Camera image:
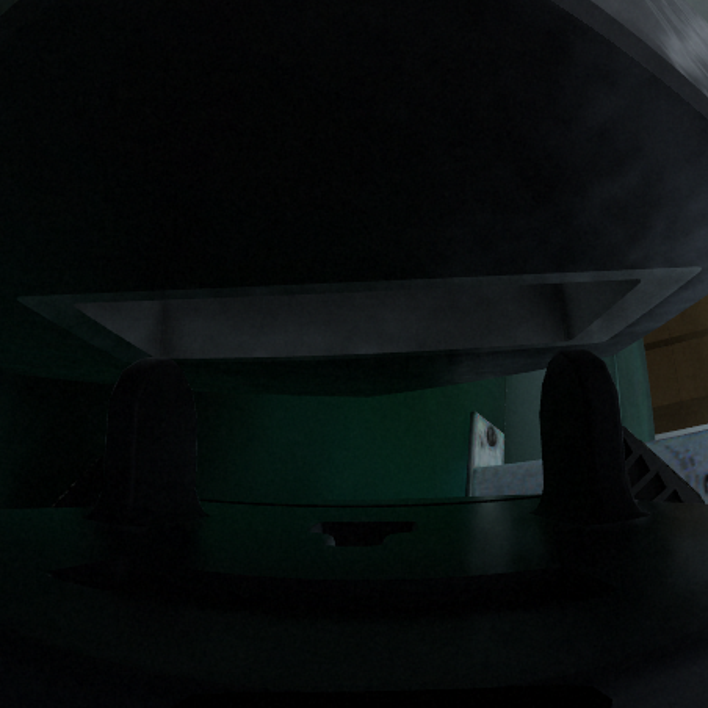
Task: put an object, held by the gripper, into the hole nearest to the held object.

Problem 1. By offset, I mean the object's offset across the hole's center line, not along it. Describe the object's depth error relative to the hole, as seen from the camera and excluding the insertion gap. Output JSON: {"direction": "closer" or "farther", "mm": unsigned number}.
{"direction": "farther", "mm": 3.4}
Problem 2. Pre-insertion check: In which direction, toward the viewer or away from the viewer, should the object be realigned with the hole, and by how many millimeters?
Toward the viewer, 3.4 mm
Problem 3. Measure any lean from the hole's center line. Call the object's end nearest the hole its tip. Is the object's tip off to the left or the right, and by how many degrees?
The right, 2°
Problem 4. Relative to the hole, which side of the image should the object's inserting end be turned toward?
Left
